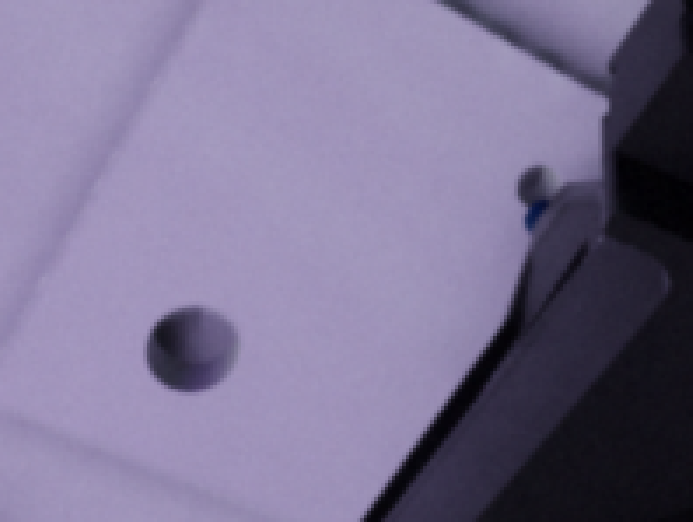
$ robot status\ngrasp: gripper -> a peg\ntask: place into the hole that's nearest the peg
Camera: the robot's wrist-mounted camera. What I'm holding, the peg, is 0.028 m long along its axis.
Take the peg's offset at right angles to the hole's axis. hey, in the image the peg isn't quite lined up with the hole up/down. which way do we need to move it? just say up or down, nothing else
up
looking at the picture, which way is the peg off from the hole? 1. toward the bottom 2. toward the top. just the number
1
